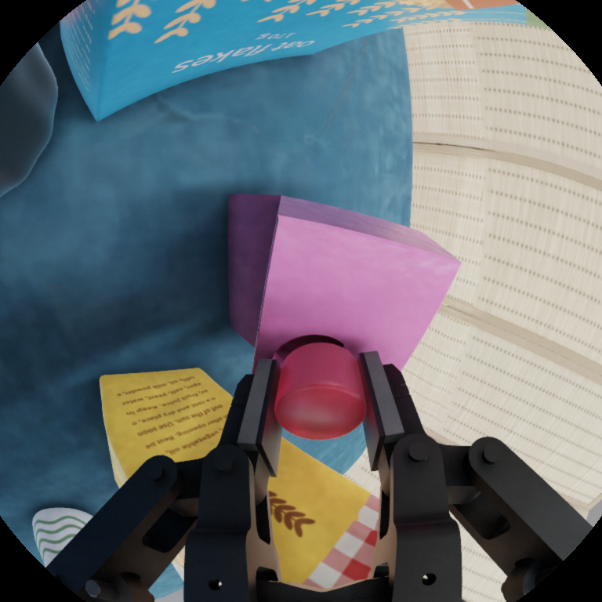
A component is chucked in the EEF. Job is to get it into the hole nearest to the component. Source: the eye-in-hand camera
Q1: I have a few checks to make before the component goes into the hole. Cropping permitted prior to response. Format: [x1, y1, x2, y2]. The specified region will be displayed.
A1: [220, 310, 380, 470]
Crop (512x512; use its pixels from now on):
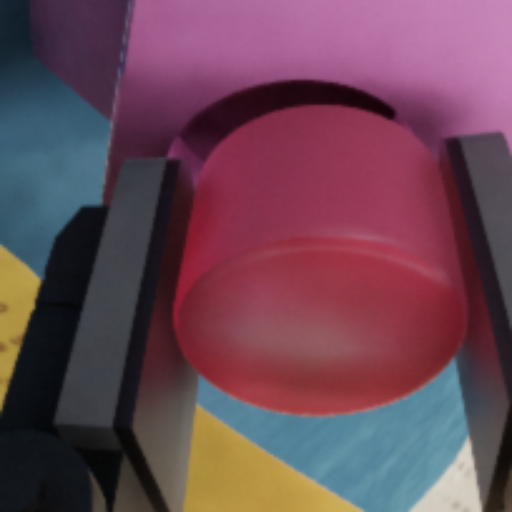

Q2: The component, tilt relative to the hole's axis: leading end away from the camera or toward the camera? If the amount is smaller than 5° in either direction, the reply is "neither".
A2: Away

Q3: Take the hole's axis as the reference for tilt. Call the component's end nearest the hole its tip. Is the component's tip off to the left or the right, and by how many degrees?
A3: The right, 5°

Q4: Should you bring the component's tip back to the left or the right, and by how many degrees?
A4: The left, 5°

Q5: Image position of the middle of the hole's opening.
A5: [292, 174]

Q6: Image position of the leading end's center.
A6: [320, 207]

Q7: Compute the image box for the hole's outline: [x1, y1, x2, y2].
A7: [165, 80, 417, 250]

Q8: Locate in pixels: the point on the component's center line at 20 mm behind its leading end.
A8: [320, 336]

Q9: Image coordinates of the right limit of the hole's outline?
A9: [417, 158]

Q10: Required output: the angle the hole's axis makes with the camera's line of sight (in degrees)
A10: 48°

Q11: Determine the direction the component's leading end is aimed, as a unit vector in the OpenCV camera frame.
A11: [0.06, -0.41, 0.91]

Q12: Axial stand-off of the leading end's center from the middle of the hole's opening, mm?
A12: 5.5 mm

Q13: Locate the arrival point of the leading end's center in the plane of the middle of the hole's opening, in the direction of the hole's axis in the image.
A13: [315, 173]

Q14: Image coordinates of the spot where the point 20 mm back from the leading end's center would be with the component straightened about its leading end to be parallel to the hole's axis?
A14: [339, 352]

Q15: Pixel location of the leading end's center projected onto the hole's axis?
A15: [296, 208]
